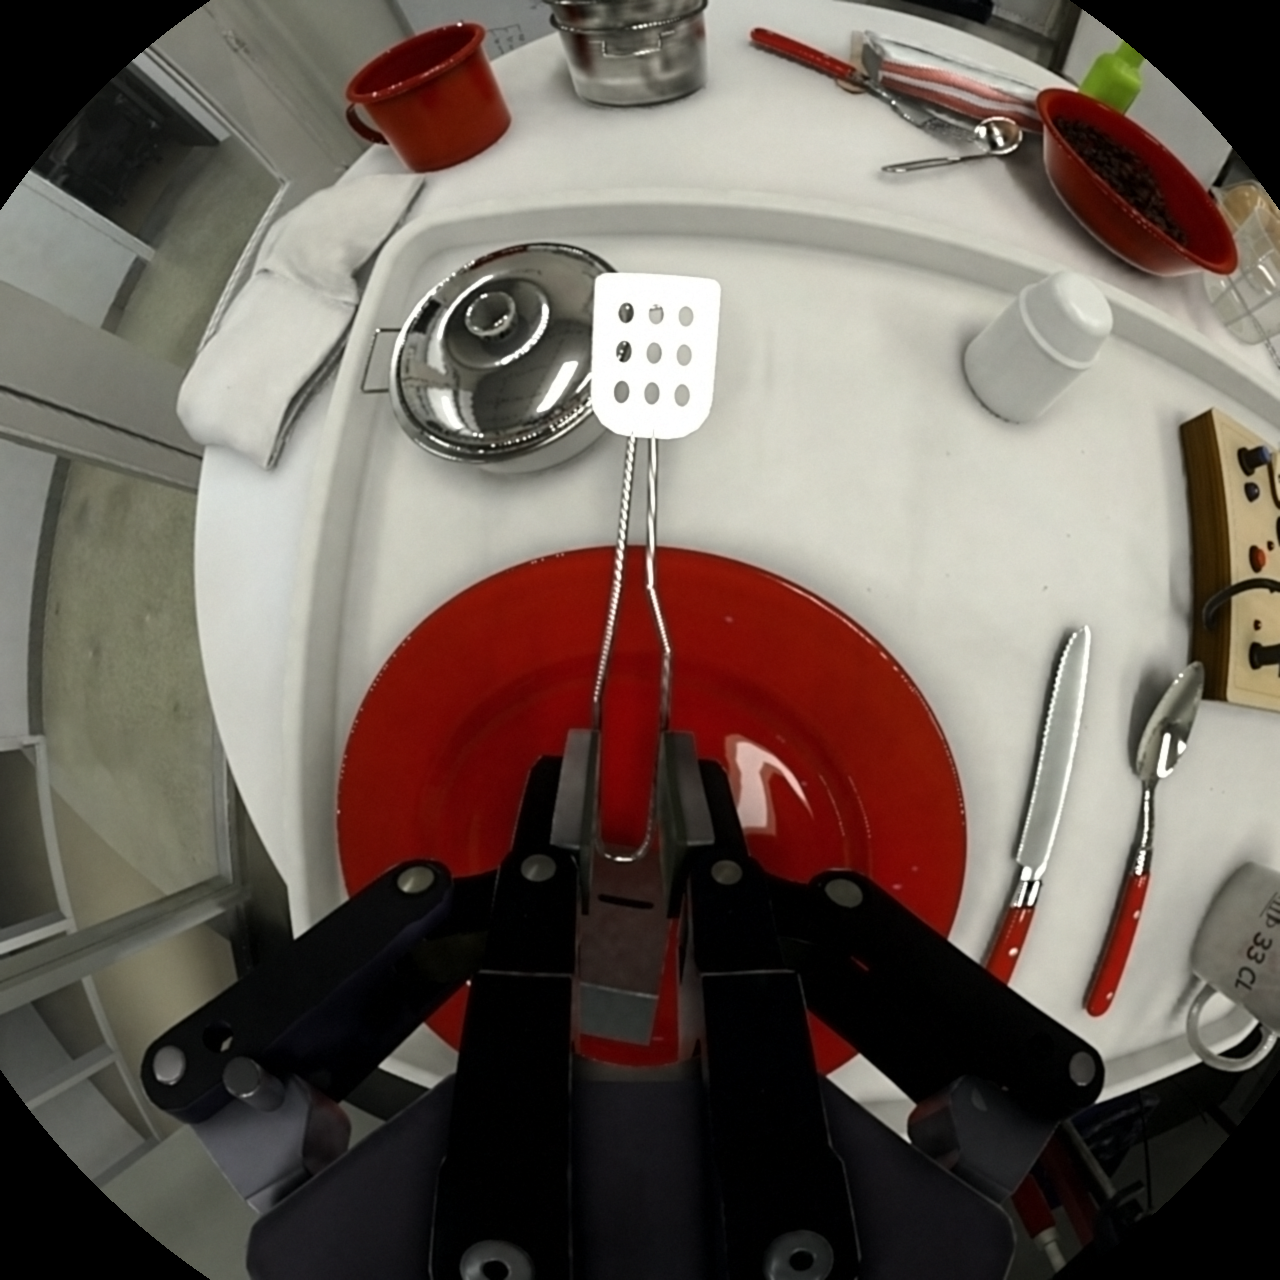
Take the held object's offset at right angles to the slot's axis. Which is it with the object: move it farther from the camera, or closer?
Move it farther from the camera, 8.1 mm.
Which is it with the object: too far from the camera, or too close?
Too close to the camera, 8.1 mm.
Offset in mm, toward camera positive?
8.1 mm
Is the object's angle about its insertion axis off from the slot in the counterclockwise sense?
Yes.
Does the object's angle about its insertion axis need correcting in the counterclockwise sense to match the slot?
No.
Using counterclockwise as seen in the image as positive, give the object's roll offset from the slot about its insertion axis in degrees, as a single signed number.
10
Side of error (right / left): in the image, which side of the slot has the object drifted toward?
Left
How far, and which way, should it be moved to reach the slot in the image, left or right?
2.2 mm right
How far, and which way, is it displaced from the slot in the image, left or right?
2.2 mm left
